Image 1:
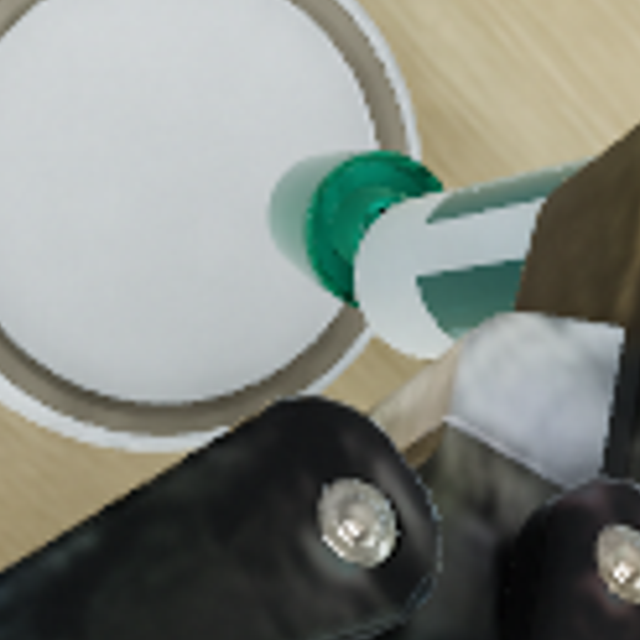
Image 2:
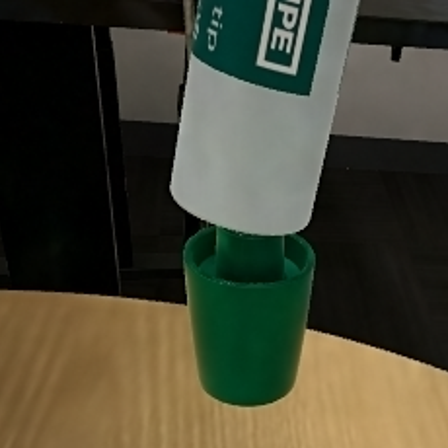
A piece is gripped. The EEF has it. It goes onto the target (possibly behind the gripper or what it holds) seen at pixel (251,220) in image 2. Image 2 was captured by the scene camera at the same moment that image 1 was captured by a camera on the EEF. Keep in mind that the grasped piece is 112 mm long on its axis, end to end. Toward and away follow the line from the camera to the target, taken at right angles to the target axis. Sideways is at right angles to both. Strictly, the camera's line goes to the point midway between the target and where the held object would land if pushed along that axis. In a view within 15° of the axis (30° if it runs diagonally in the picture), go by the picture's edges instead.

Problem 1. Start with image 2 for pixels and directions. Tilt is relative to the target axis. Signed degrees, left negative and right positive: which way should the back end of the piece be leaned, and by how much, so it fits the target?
-9°
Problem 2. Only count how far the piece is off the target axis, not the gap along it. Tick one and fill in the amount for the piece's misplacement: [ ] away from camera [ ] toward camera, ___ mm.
Toward camera, 4.8 mm
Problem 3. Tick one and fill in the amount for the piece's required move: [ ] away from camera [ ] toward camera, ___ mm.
Away from camera, 4.8 mm
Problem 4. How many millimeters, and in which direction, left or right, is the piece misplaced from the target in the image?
1.3 mm, left
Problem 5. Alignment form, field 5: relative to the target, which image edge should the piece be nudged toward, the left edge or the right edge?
Right edge
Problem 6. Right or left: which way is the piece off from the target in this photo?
It's off to the left.
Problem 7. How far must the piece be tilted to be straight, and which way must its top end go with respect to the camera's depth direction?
6 degrees, top end toward the camera
